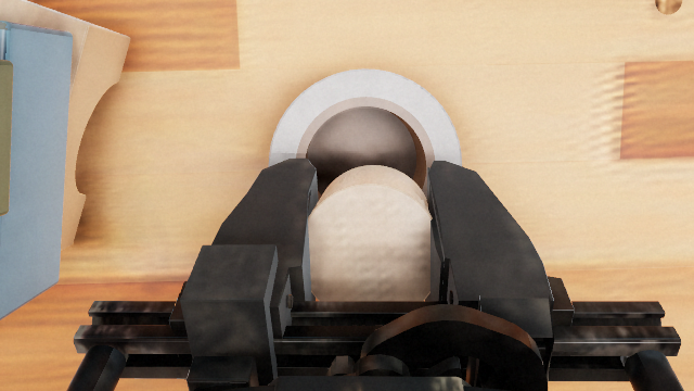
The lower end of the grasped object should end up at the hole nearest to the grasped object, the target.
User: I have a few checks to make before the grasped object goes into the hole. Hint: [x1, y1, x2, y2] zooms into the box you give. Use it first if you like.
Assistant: [230, 31, 590, 391]
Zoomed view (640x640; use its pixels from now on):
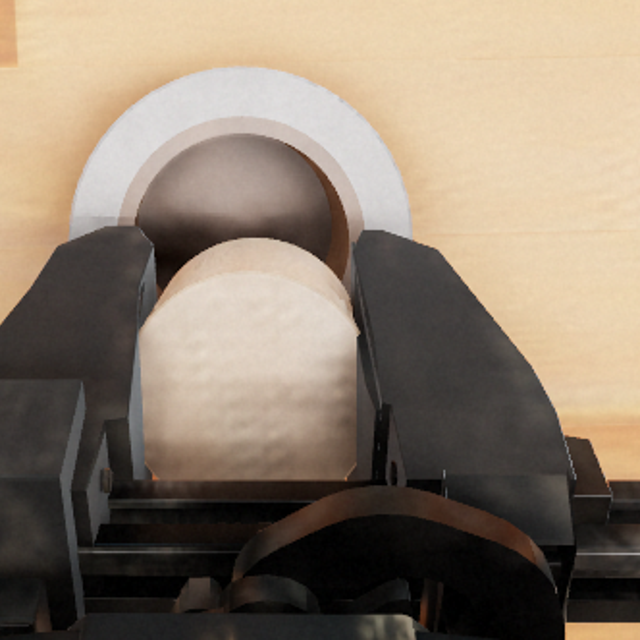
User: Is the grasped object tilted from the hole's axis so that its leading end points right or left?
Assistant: right
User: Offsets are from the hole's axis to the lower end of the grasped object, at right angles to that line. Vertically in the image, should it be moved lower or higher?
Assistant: Higher
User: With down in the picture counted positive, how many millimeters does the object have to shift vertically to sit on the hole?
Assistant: -13 mm
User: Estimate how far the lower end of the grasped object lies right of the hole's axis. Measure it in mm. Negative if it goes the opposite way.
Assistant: +2
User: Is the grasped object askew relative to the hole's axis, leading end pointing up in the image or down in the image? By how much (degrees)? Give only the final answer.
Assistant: 1° down
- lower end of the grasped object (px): (255, 339)
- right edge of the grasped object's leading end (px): (358, 340)
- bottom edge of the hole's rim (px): (240, 350)
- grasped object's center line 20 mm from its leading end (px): (250, 372)
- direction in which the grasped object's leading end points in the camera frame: [0.07, -0.16, 0.99]
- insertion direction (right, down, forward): [-0.02, -0.17, 0.99]
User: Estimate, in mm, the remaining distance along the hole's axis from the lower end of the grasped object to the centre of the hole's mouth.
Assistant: Unclear from nearly end-on: roughly 1 to 17 mm. A look from the side would settle it.
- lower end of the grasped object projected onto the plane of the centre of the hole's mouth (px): (253, 334)
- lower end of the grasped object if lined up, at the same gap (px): (242, 246)
